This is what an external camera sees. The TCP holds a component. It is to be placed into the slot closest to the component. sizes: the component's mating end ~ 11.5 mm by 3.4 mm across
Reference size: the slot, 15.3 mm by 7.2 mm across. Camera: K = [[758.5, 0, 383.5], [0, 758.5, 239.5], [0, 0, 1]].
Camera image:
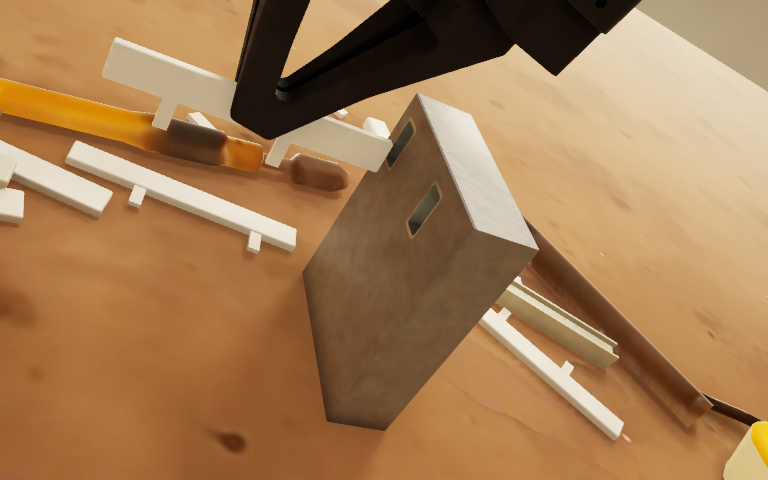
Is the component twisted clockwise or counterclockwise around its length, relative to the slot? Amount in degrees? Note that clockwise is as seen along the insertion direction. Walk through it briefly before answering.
Across its leading end, its midline runs from (375, 171) to (393, 142)
Matched to the slot, that would run from (375, 170) to (393, 142)
So it's rolled about 2° counterclockwise
Answer: 2 deg counterclockwise

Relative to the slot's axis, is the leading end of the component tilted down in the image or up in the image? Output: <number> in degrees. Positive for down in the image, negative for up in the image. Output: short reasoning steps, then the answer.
Leading end at (384, 156)
50 mm back along its center line: (235, 102)
If it were straight, that would be at (236, 103)
The difference has a component of 0.3 px up in the image
At about 3.5 px/mm, that's 0.3 / 3.5 = 0.1 mm
Its back end leans asin(0.1 / 50) = 0° that way
Answer: 0

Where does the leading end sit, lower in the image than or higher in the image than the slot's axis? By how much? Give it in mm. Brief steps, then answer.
Leading end at (384, 156), slot at (399, 144)
Gap along the axis ≈ 3.4 mm
Pushed straight in, it lands at (393, 160)
Its miss has a component of 16.8 px down in the image
Scale that way ≈ 3.16 px/mm
Offset = 16.8 / 3.16 = 5.3 mm
Answer: 5.3 mm lower
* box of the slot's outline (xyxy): [385, 119, 414, 169]
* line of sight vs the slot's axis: 64 deg
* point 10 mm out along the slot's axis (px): (372, 134)
